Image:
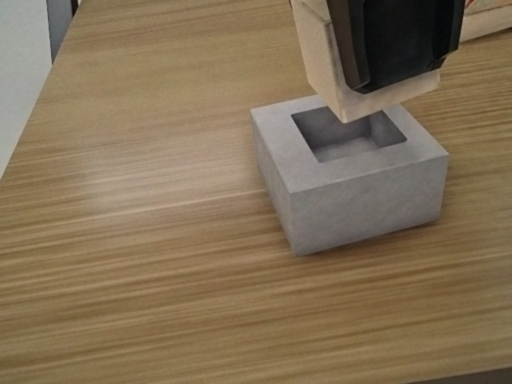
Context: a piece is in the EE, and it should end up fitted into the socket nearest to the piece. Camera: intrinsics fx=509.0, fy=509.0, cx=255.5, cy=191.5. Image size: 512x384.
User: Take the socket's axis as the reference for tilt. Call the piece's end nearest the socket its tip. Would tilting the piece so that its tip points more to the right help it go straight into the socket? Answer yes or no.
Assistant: no

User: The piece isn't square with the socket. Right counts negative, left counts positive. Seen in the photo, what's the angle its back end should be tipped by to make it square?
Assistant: -8.7°

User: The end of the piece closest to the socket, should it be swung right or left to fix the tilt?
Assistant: It should be swung left.

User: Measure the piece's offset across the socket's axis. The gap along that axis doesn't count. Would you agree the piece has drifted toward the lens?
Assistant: Yes

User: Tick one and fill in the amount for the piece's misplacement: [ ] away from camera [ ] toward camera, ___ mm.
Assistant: Toward camera, 12.0 mm

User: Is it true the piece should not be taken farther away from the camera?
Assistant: No

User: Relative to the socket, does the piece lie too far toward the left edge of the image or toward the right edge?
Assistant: It lies too far toward the right edge.

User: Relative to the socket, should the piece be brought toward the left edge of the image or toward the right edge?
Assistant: It should be brought toward the left edge.
